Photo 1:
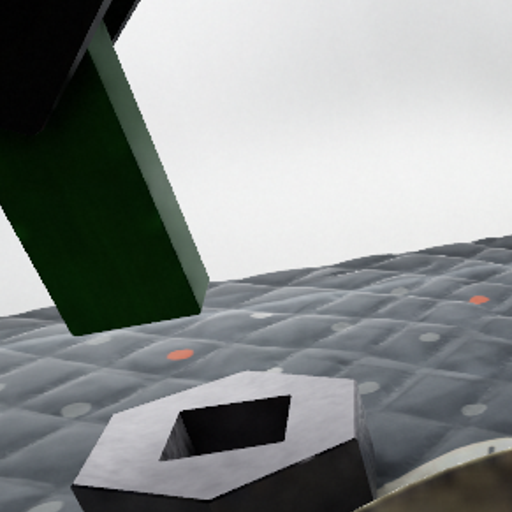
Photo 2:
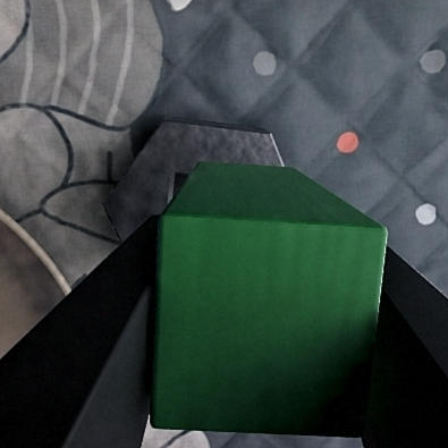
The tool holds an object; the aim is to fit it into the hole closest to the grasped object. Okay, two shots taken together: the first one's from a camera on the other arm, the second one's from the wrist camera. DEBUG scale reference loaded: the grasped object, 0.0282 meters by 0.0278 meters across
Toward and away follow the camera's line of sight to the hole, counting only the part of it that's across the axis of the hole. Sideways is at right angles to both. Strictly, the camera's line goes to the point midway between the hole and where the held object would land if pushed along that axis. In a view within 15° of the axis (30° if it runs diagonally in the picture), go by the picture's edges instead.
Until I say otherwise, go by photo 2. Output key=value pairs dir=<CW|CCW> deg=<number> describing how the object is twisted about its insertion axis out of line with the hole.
dir=CCW deg=3
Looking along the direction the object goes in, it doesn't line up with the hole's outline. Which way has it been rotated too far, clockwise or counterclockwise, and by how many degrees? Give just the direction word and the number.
counterclockwise 3
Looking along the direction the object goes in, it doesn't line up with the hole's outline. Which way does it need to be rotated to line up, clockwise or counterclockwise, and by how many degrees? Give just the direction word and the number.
clockwise 3
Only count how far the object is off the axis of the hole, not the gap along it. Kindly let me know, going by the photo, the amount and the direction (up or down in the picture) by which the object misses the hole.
Up, 9.9 mm
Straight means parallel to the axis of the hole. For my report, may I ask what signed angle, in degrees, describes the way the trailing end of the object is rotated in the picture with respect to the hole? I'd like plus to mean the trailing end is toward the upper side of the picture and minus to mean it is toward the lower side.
+3°
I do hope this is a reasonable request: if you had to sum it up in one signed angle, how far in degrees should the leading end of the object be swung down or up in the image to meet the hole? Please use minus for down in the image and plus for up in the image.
+3°
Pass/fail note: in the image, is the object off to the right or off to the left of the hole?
Off to the right
